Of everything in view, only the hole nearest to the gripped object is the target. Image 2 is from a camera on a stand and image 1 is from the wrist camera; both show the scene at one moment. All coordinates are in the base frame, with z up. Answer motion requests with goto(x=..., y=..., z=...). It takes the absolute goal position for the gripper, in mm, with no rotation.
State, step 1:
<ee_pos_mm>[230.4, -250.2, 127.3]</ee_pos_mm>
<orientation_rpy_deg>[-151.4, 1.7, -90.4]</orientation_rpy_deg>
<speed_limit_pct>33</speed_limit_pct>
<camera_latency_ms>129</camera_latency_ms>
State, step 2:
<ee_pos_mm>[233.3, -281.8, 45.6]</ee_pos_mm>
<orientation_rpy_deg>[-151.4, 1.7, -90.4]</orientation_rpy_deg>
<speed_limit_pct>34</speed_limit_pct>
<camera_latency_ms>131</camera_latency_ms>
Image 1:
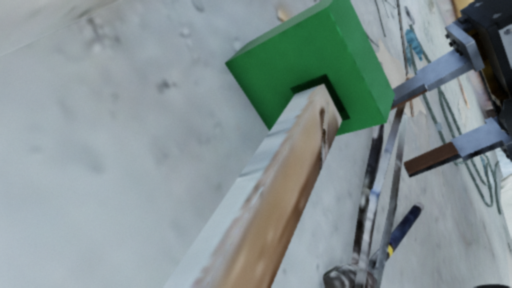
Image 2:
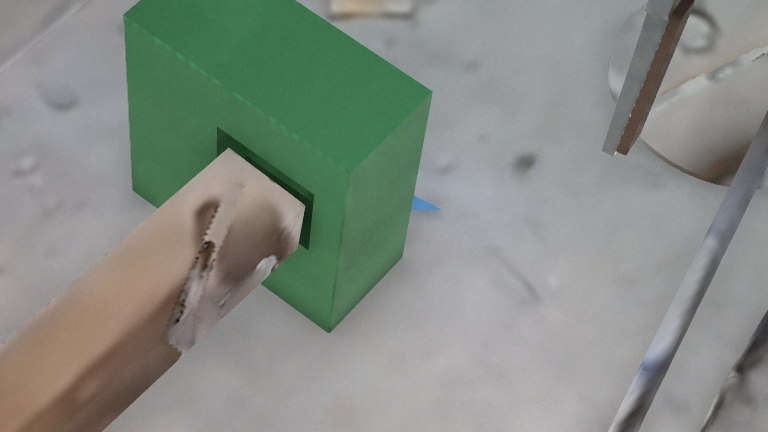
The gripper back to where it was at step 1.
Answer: goto(x=230.4, y=-250.2, z=127.3)
